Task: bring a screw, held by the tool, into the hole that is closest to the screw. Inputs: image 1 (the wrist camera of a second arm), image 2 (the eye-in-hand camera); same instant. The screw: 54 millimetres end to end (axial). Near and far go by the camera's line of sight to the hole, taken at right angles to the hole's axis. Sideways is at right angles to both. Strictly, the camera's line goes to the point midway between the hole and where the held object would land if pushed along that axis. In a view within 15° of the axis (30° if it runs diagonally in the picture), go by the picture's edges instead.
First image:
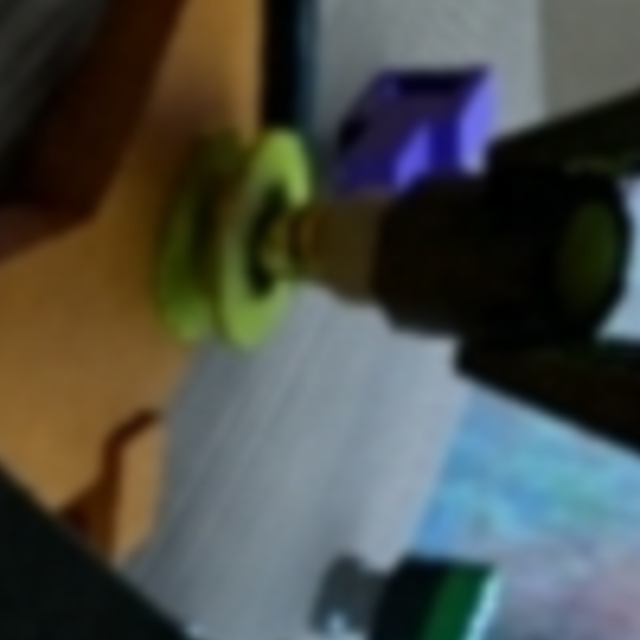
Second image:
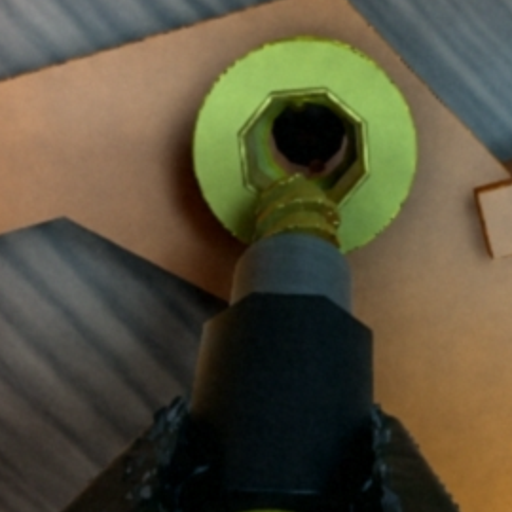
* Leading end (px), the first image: (286, 240)
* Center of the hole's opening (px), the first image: (271, 240)
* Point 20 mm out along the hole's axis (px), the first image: (395, 252)
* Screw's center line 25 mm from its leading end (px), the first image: (410, 251)
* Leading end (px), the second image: (299, 200)
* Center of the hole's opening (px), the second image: (304, 154)
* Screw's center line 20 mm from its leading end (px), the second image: (292, 301)
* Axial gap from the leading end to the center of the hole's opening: 4.6 mm
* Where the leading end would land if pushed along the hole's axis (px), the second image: (300, 194)
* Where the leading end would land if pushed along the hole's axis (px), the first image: (258, 237)

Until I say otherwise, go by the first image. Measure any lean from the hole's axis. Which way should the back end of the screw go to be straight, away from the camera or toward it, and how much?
Away from the camera, 29 degrees.

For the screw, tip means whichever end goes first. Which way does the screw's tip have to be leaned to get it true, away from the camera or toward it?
Toward

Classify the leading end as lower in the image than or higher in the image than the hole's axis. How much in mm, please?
0.2 mm higher

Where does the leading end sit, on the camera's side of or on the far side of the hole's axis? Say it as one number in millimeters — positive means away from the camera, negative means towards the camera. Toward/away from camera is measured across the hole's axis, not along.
-6.2

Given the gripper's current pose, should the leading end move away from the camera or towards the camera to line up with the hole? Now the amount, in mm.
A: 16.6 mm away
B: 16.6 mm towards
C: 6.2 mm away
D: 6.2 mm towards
C
